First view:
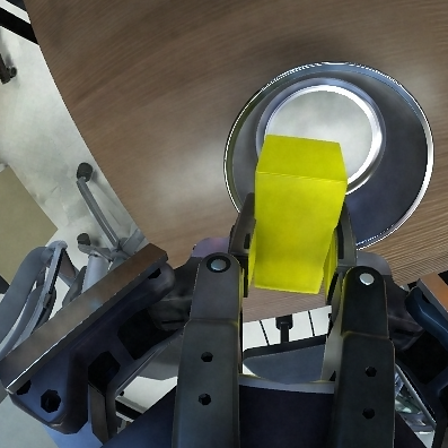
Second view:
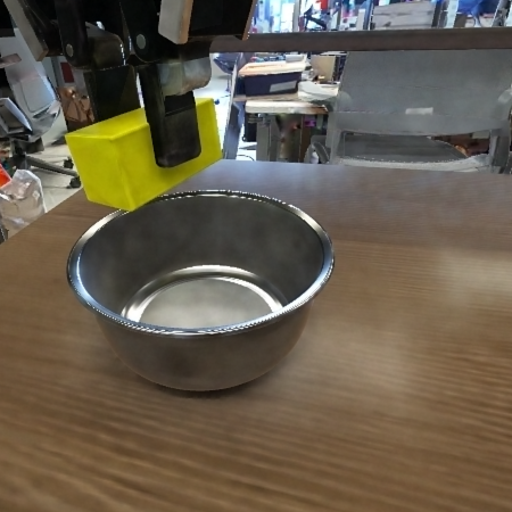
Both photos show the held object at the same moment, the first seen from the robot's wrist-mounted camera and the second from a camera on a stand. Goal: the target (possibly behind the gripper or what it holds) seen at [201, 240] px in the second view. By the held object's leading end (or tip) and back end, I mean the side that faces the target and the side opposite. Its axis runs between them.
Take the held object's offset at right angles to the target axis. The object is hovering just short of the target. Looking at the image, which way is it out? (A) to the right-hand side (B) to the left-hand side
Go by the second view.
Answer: B
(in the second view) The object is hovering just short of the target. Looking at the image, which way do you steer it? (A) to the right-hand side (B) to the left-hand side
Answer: A
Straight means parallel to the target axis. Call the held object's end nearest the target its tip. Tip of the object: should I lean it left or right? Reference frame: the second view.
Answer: Left.
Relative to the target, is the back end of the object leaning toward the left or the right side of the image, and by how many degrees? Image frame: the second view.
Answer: Toward the left side, 6.6 degrees
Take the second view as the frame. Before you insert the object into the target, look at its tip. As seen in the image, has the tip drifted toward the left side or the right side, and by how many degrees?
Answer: The right side, 6.6 degrees
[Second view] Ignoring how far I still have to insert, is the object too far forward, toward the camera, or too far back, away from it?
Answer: It's too far back.
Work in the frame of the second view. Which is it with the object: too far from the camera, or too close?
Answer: Too far from the camera, 15.5 mm.
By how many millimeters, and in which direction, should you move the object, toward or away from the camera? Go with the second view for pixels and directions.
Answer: 15.5 mm toward the camera
